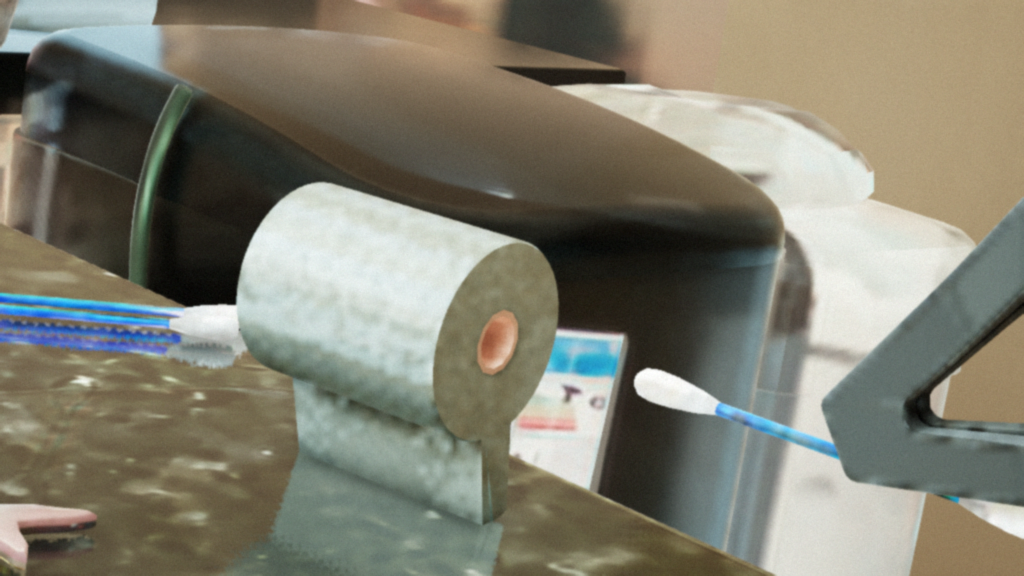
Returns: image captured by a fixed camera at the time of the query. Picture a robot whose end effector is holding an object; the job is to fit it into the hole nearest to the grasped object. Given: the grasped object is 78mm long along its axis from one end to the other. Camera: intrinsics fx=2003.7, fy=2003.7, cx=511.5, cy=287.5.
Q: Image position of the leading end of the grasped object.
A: (636, 379)
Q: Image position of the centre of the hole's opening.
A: (497, 342)
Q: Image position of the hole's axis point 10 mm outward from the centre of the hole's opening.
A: (541, 357)
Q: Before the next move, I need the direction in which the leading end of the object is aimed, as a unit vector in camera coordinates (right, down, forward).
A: [-0.82, -0.29, 0.49]
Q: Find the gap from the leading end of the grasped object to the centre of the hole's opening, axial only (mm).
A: 30 mm
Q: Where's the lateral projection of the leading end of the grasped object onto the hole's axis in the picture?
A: (632, 387)
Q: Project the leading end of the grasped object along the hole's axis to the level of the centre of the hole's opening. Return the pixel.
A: (502, 334)
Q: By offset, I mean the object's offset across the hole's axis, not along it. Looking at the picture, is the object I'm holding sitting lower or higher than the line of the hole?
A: higher
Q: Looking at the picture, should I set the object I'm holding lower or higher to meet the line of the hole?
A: lower
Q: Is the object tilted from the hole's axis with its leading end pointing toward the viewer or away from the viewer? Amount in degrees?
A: Toward, 4°
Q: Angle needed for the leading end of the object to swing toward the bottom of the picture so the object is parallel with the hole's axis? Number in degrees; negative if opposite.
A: 1
